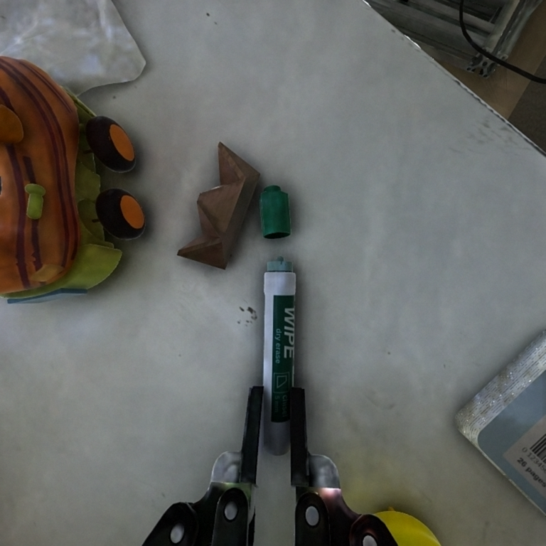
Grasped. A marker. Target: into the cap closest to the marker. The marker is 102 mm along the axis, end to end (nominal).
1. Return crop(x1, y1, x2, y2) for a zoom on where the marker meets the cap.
crop(210, 220, 340, 350)
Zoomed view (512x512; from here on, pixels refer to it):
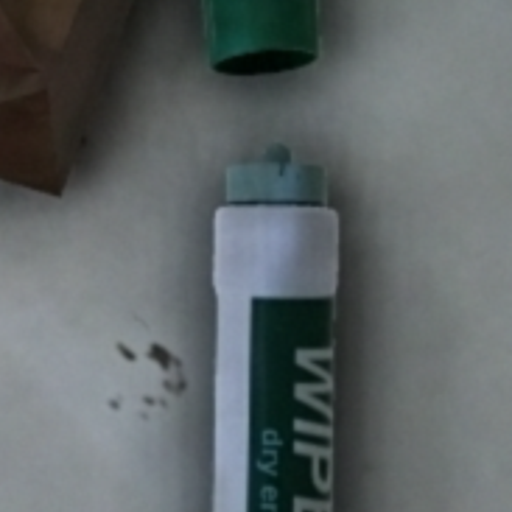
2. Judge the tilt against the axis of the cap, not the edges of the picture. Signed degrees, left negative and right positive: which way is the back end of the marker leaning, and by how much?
-7°
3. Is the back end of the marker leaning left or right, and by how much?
Left, 7°
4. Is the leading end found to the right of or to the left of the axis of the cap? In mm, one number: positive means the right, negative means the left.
+0.8
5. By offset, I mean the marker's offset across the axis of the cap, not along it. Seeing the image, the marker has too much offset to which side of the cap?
The right
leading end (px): x=278, y=142
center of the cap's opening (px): x=264, y=62
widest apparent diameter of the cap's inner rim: 102 px
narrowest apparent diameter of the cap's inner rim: 23 px
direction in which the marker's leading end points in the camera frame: [0.02, -1.00, 0.05]
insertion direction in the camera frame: [-0.10, -0.99, 0.06]
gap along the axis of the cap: 11.9 mm
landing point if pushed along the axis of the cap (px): x=269, y=59
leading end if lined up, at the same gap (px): x=272, y=144
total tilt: 7°
